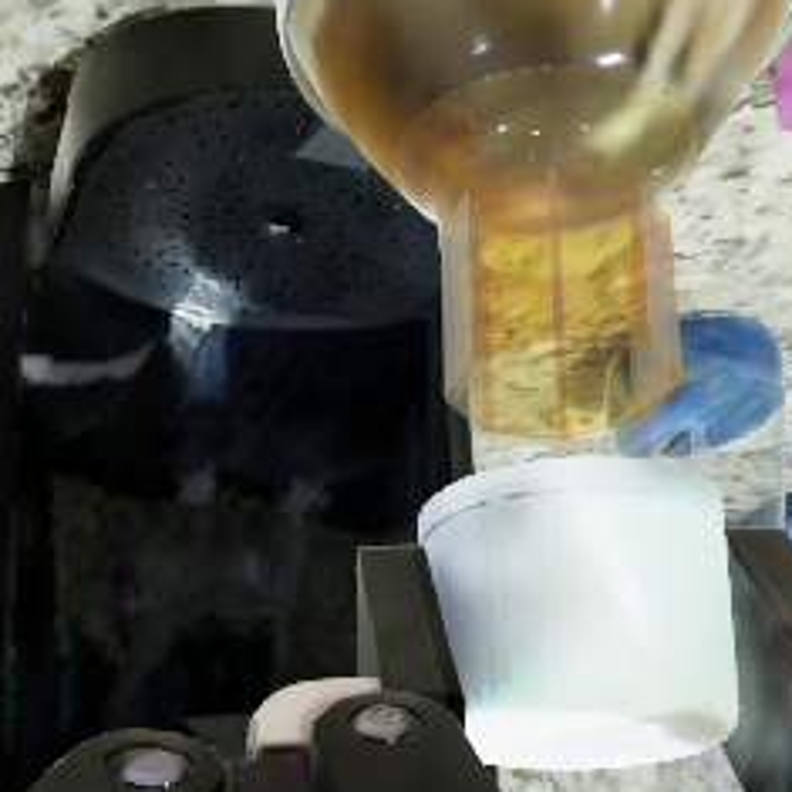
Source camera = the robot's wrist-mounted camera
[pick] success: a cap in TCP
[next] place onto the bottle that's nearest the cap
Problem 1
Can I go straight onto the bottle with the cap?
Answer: No. Move the cap 8.1 mm further from the camera. Then slide it straight on.
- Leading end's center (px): (566, 515)
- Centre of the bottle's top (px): (561, 390)
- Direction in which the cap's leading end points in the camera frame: [0.03, -0.95, 0.30]
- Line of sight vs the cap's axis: 68°
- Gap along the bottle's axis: 19.0 mm
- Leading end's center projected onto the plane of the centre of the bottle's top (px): (559, 356)
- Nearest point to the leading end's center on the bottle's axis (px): (568, 543)
